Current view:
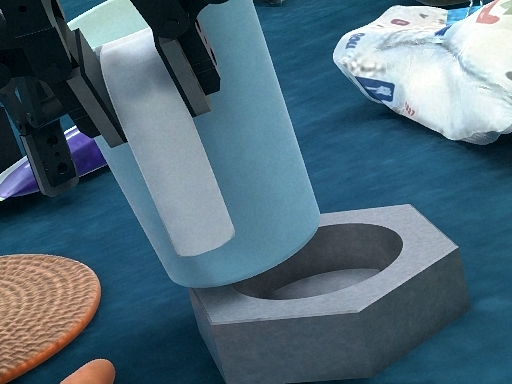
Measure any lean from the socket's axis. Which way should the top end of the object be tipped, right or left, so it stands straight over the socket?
It should be tipped right.

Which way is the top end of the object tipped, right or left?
It's tipped left.

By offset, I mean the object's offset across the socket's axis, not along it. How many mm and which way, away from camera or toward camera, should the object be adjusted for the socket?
14.9 mm toward the camera.

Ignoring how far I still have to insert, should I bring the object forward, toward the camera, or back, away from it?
I should bring it forward.

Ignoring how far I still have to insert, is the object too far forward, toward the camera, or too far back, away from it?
It's too far back.

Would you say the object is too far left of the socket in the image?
Yes
